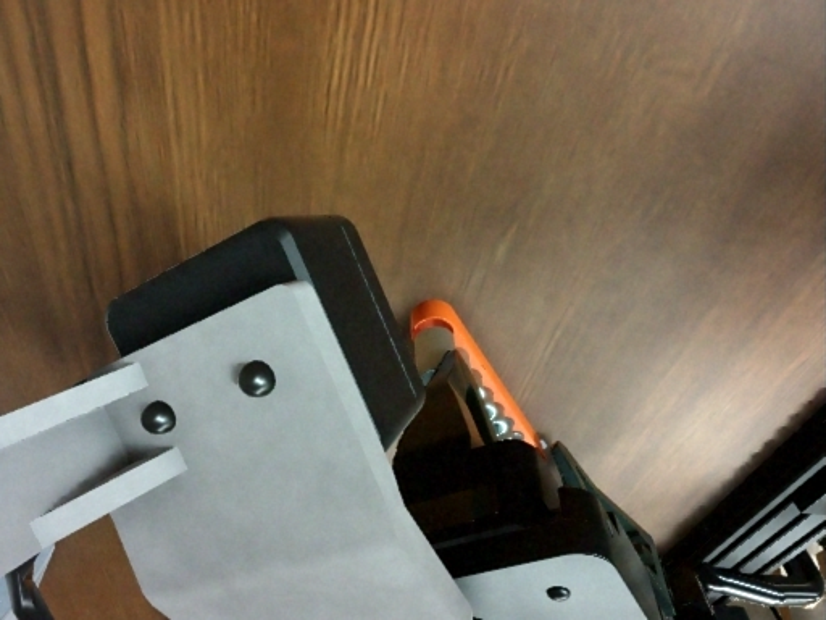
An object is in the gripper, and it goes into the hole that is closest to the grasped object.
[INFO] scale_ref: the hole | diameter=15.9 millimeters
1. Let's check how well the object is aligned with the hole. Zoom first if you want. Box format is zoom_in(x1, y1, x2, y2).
zoom_in(350, 270, 520, 440)
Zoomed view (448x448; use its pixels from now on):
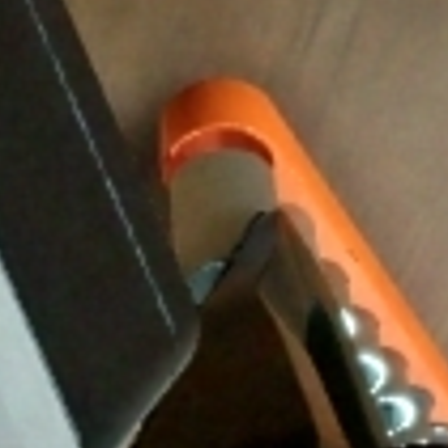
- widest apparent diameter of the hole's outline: 106 px
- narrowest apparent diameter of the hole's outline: 76 px
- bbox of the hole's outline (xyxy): [168, 129, 273, 206]
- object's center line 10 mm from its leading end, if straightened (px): (226, 227)
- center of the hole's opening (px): (221, 168)
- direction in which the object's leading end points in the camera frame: [-0.05, -0.72, 0.70]
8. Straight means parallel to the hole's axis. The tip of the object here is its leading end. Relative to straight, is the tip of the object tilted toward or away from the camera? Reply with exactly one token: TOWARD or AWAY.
TOWARD
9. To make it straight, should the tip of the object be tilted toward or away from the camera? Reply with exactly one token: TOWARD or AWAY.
AWAY
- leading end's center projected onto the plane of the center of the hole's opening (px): (221, 168)
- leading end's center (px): (222, 181)
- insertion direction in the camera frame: [-0.03, -0.64, 0.77]
